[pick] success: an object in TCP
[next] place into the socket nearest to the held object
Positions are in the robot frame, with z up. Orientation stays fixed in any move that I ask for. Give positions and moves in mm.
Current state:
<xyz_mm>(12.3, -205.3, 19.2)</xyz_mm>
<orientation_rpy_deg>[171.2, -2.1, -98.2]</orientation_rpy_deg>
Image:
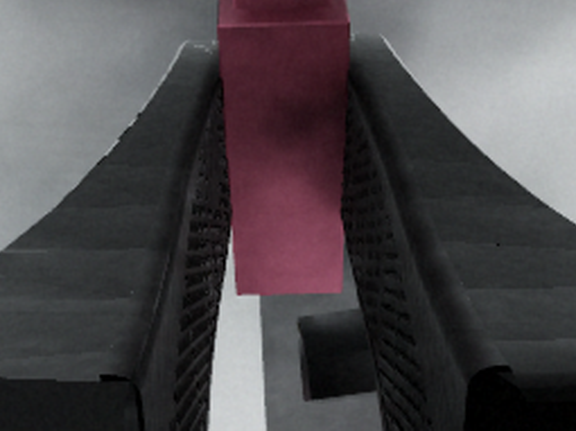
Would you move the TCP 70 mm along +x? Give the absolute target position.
(82.3, -205.3, 19.2)
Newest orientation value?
[171.2, -2.1, -98.2]
